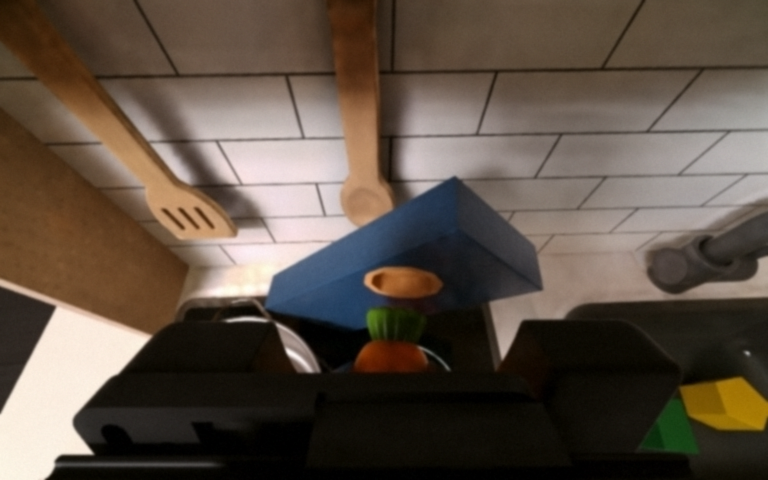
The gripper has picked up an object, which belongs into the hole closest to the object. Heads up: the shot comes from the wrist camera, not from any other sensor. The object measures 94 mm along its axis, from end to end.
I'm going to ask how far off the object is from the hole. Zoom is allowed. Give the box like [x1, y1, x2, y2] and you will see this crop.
[280, 220, 450, 390]
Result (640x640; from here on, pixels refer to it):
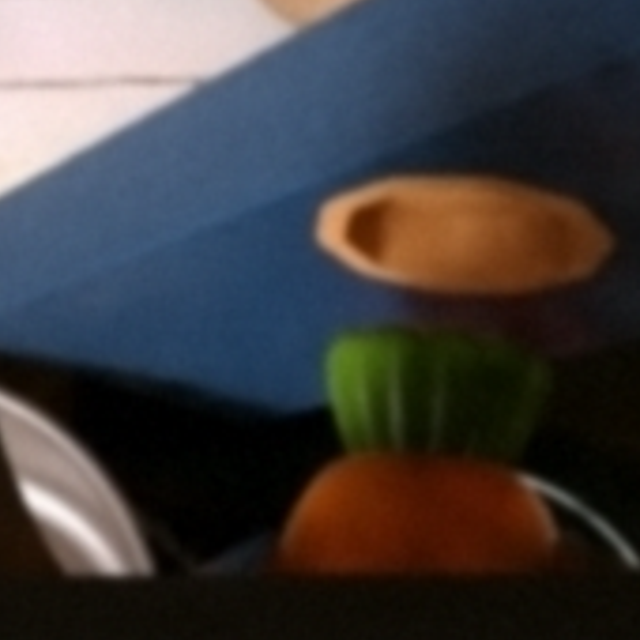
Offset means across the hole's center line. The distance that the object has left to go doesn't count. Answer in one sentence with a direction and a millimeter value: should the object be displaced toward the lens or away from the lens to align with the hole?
It should be displaced 7.2 mm toward the lens.
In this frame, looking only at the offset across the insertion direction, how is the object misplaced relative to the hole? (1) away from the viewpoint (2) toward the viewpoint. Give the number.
1
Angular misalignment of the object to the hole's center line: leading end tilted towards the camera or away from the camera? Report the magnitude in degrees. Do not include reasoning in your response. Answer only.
5 degrees towards
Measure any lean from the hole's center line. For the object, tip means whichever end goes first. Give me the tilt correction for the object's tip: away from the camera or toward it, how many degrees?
Away from the camera, 5°
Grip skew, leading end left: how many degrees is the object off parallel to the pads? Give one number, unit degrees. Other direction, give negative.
-5
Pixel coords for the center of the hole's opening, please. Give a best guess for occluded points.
(462, 241)
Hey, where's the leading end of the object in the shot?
(440, 328)
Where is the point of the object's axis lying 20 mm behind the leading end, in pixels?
(429, 477)
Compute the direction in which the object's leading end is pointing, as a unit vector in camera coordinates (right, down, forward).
[0.09, -0.90, 0.43]
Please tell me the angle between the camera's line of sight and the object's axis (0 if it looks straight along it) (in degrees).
77
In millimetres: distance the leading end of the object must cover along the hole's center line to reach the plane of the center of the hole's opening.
10.3 mm
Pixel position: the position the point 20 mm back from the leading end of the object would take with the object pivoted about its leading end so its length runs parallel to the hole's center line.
(431, 474)
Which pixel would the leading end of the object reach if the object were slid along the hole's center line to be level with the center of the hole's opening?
(444, 259)
